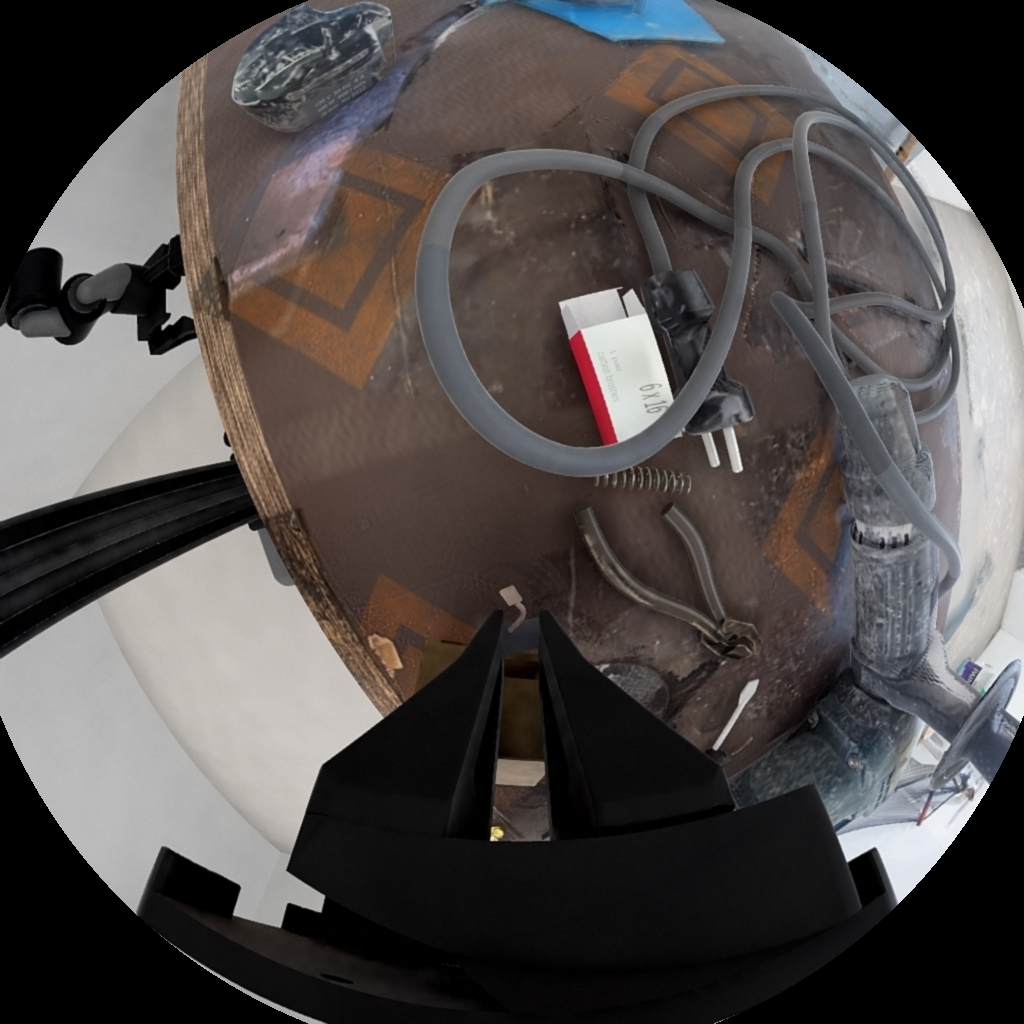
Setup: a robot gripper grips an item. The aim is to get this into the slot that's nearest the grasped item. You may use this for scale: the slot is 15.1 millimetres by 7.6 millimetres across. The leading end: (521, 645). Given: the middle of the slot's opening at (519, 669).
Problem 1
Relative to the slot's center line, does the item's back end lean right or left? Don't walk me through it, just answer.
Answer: left
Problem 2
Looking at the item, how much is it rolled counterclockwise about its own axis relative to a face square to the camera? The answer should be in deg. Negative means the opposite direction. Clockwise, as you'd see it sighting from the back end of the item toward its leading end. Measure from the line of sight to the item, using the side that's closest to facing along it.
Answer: 10
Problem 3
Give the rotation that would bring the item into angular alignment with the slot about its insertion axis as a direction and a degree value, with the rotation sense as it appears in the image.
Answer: clockwise 14 deg
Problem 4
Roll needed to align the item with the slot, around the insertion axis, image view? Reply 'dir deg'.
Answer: cw 14
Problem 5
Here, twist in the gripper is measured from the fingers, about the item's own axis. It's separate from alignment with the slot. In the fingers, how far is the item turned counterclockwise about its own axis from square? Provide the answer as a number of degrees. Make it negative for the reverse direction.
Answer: 12
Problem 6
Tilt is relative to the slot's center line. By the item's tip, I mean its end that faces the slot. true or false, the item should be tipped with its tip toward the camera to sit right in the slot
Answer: true
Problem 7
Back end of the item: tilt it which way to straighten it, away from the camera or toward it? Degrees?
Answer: Away from the camera, 6°
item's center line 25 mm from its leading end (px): (518, 596)
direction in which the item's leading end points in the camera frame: [0.04, 0.78, 0.63]
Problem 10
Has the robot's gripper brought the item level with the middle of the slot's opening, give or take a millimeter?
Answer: no
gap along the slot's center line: 15.2 mm
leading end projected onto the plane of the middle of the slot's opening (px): (514, 669)
